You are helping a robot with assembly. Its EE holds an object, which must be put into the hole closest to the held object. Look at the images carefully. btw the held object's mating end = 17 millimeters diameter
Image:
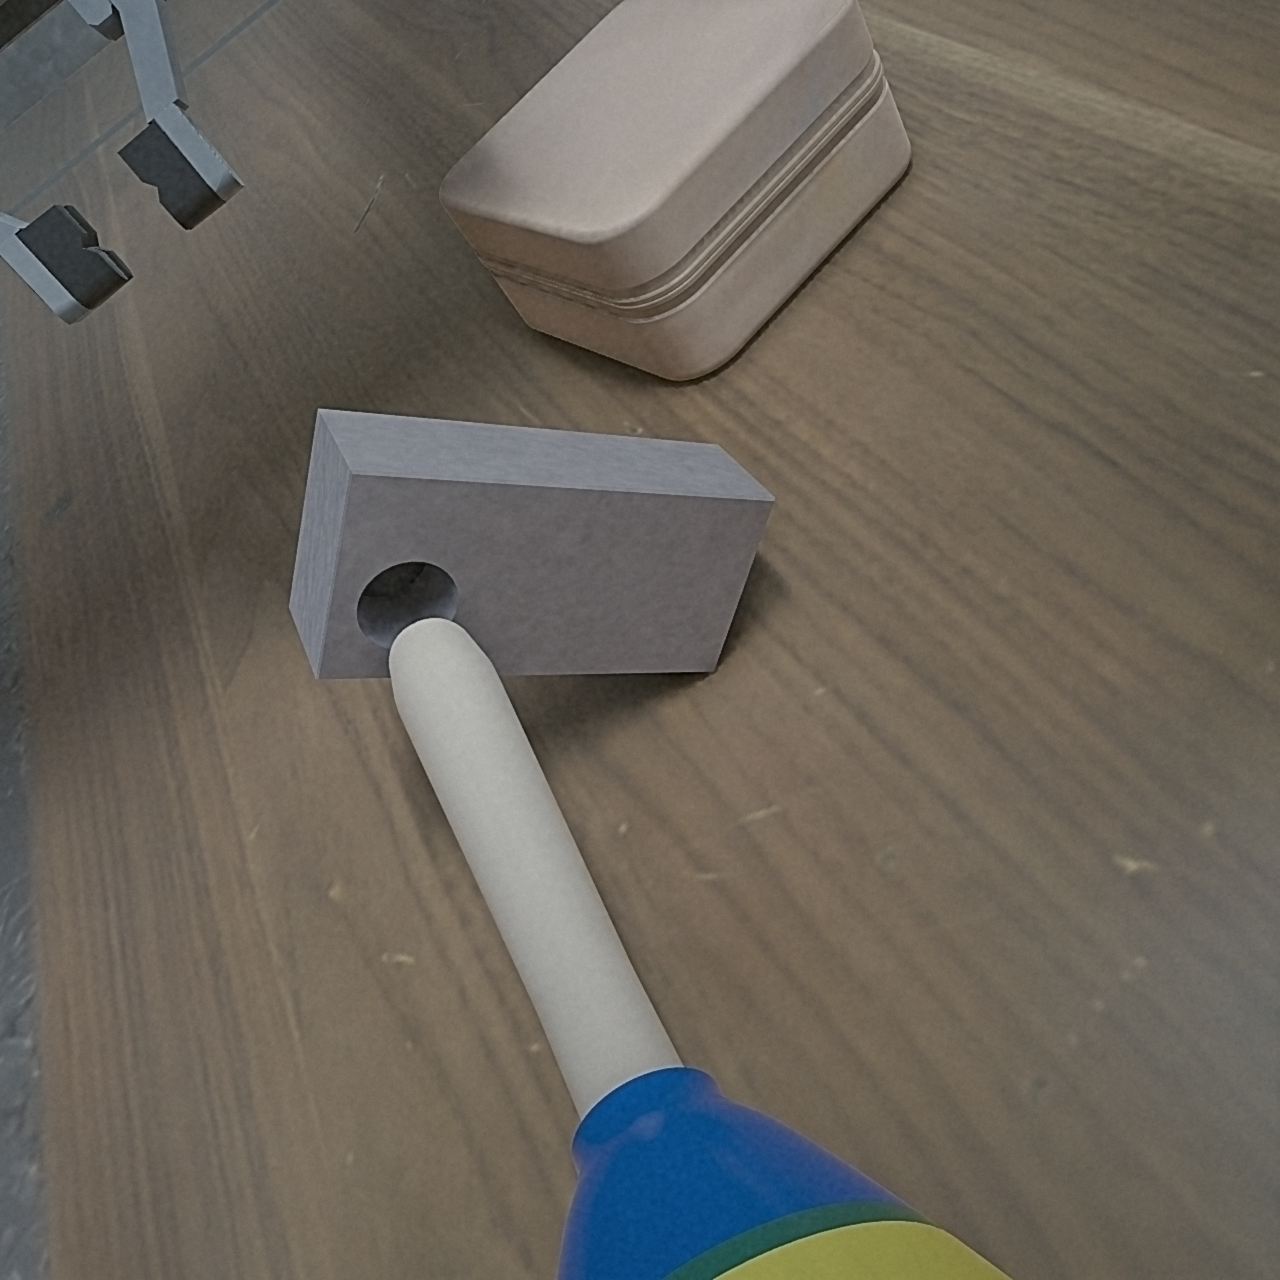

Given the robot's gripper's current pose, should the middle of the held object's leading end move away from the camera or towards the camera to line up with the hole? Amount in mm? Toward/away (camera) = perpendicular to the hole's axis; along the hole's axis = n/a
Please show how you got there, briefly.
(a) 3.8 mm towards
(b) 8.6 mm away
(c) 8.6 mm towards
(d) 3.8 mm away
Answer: Leading end at [427, 648], hole at [408, 606]
Gap along the axis ≈ 8.2 mm
Pushed straight in, it lands at [414, 622]
Its miss has a component of 17.4 px away from the camera
Scale that way ≈ 4.57 px/mm
Offset = 17.4 / 4.57 = 3.8 mm
Answer: a
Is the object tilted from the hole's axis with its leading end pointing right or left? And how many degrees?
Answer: 2° right
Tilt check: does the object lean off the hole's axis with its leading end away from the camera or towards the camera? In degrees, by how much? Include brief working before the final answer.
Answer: If it were straight, the object would be seen about 38° from end-on
It's seen about 33° from end-on
Its rear end leans 38 - 33 = 5° towards the camera, so its leading end points away from the camera
Answer: 5° away
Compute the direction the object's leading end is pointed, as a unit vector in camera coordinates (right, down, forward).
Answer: [-0.36, -0.49, 0.80]
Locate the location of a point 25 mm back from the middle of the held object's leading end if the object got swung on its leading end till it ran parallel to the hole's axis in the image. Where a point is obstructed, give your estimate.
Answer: [472, 735]
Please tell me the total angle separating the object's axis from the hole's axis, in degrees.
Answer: 6
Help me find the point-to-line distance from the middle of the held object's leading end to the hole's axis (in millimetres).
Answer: 3.8
